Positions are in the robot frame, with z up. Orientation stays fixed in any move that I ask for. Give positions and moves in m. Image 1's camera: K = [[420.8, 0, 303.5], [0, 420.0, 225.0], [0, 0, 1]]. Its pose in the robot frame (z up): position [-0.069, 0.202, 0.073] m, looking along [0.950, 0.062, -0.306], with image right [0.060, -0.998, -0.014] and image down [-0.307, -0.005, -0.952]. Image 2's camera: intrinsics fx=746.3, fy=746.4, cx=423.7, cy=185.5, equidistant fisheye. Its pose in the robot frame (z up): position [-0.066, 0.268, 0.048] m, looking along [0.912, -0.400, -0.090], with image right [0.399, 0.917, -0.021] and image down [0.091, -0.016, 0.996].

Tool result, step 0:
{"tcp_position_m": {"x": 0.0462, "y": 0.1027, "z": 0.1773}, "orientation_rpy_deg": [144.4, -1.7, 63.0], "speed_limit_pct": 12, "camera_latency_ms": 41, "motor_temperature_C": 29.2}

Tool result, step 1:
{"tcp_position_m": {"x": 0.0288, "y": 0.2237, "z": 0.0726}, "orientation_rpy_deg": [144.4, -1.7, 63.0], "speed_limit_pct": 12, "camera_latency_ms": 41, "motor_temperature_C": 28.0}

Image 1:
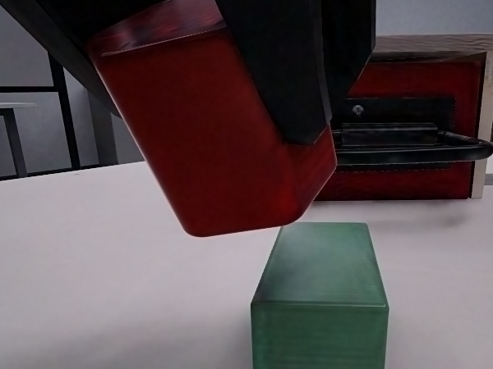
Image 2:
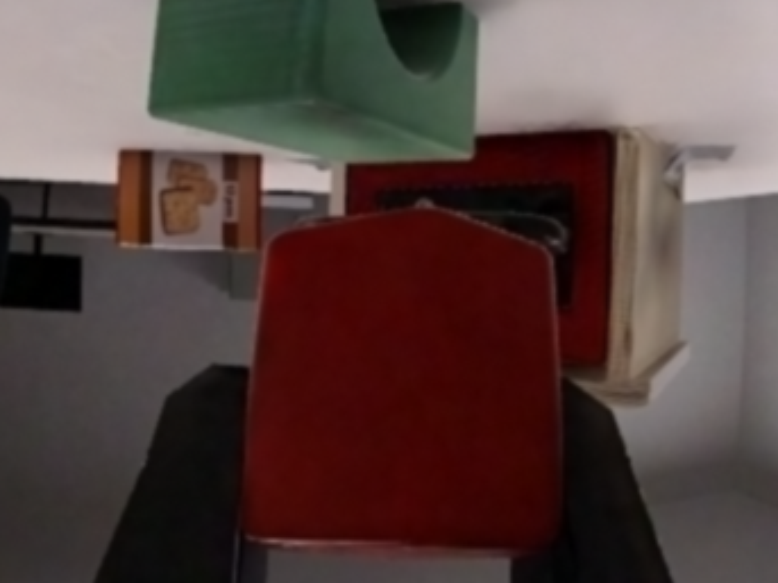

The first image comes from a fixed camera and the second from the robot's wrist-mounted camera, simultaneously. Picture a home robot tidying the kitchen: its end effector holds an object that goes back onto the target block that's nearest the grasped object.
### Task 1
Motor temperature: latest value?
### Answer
28.0 C

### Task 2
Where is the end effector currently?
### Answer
{"x": 0.0288, "y": 0.2237, "z": 0.0726}

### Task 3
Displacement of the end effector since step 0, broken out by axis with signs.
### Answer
{"x": -0.0174, "y": 0.1210, "z": -0.1047}

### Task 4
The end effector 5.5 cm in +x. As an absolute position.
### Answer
{"x": 0.0838, "y": 0.2237, "z": 0.0726}
